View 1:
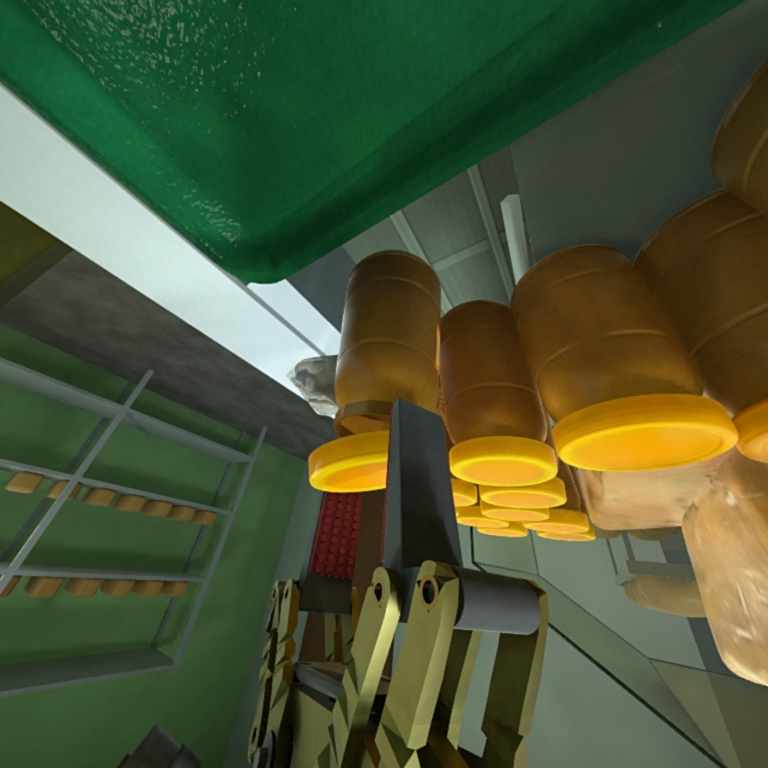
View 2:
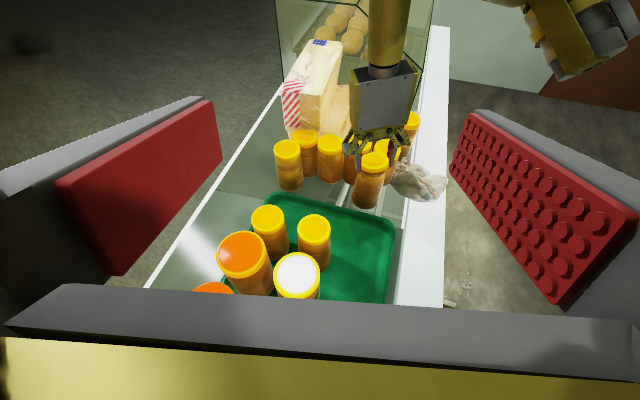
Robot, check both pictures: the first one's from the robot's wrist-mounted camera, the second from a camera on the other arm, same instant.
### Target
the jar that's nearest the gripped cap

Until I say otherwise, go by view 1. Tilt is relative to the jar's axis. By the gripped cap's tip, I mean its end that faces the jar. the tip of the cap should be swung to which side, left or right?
right

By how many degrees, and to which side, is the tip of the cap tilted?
15° to the left

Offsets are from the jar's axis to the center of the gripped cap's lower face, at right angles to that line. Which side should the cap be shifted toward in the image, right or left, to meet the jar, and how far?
Right, 4 mm

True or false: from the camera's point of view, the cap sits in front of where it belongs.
True

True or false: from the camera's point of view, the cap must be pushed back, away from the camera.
True

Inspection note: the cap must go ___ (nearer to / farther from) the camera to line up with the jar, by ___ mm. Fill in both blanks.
Farther from, 5 mm
